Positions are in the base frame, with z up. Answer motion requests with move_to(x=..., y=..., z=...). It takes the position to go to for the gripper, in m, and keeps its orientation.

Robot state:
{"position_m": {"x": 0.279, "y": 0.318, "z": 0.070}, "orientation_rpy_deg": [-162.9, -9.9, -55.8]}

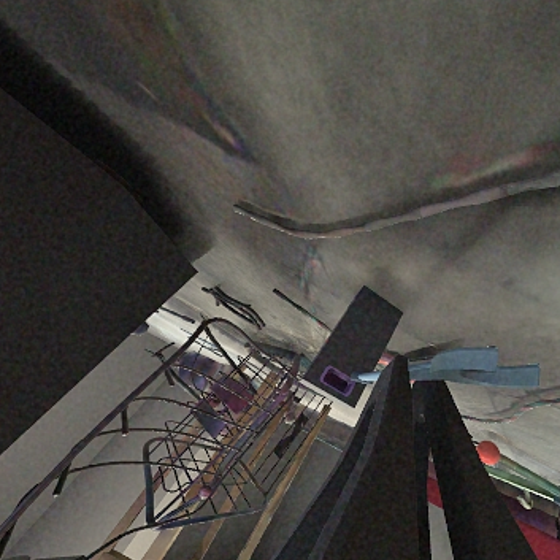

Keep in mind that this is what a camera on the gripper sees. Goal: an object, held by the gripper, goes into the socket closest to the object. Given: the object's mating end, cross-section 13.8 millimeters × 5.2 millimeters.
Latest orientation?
[-162.9, -9.9, -55.8]
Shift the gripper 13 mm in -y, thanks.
move_to(x=0.279, y=0.305, z=0.070)
